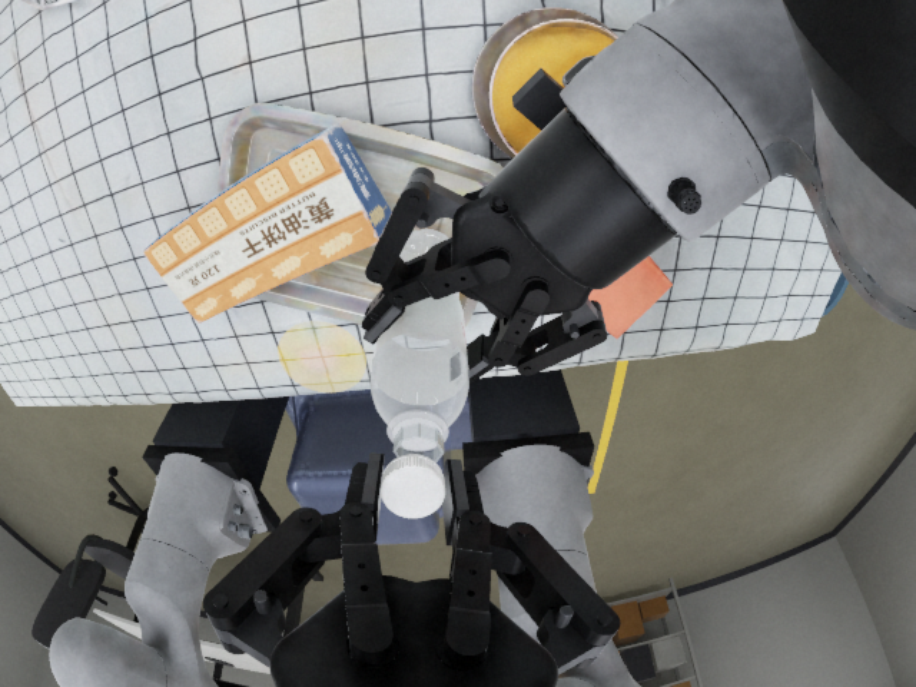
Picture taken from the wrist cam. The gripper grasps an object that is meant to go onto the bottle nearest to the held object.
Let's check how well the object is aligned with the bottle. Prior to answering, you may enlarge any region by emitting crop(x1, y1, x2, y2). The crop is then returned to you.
crop(350, 400, 500, 550)
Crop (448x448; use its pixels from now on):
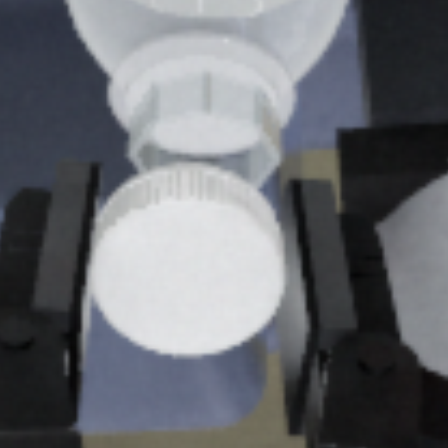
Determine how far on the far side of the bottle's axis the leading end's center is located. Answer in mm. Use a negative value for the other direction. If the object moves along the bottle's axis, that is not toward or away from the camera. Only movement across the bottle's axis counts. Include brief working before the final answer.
Leading end at (187, 241), bottle at (205, 157)
Gap along the axis ≈ 11.9 mm
Pushed straight on, it lands at (189, 182)
Its miss has a component of 26.2 px further from the camera
Scale that way ≈ 3.71 px/mm
Offset = 26.2 / 3.71 = 7.1 mm
Final answer: 7.1
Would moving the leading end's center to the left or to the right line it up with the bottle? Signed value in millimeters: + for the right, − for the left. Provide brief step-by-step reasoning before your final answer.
Leading end at (187, 241), bottle at (205, 157)
Gap along the axis ≈ 11.9 mm
Pushed straight on, it lands at (189, 182)
Its miss has a component of 14.7 px to the left
Scale that way ≈ 6.21 px/mm
Offset = 14.7 / 6.21 = 2.4 mm
Final answer: 2.4
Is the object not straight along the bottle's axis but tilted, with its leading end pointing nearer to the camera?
No
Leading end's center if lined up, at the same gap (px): (203, 216)
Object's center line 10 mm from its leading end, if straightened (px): (185, 294)
